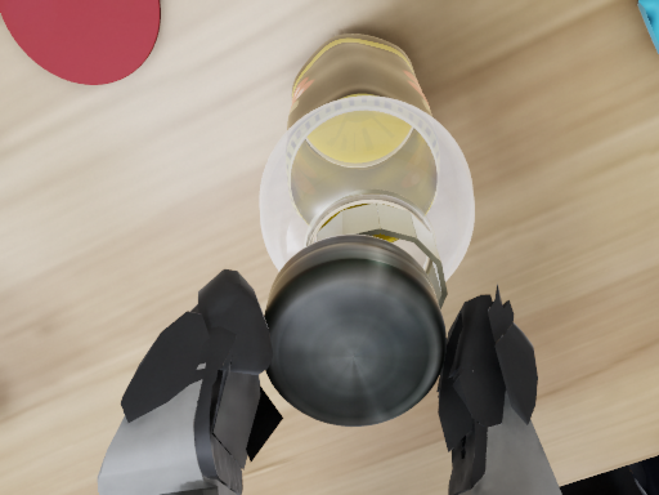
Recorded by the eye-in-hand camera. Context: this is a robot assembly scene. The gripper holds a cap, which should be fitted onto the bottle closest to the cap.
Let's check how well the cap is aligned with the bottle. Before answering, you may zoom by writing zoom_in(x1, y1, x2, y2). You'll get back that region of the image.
zoom_in(140, 115, 520, 495)
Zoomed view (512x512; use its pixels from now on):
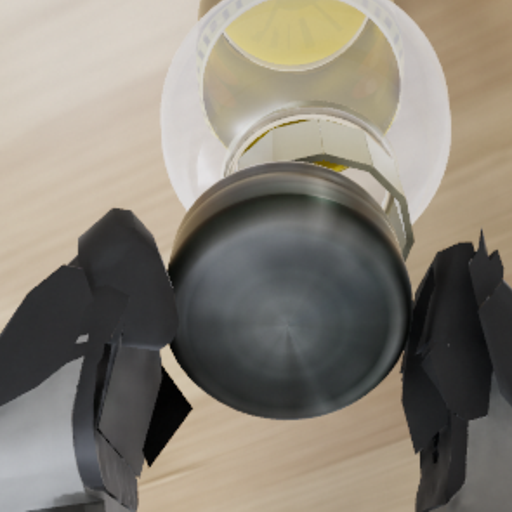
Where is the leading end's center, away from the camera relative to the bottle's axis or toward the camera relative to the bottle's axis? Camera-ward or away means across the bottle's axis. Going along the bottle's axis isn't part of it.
away
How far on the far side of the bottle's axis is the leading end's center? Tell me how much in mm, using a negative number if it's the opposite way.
1.7
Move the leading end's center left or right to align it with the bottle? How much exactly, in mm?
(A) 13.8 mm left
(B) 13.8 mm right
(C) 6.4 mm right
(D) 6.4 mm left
C
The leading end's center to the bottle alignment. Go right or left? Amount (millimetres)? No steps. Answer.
right, 6.4 mm
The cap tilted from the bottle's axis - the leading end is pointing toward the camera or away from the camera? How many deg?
away, 6°
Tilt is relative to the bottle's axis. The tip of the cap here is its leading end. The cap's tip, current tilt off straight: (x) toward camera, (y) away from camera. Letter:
y
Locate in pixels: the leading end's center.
(285, 266)
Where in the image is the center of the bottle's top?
(318, 239)
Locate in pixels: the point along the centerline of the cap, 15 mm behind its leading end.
(286, 309)
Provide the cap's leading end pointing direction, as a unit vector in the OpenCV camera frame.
[0.02, -0.36, 0.93]
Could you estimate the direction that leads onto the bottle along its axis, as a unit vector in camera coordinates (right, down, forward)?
[0.02, -0.46, 0.89]
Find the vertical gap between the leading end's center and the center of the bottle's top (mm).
6.0 mm
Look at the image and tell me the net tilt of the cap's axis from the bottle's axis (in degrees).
6°
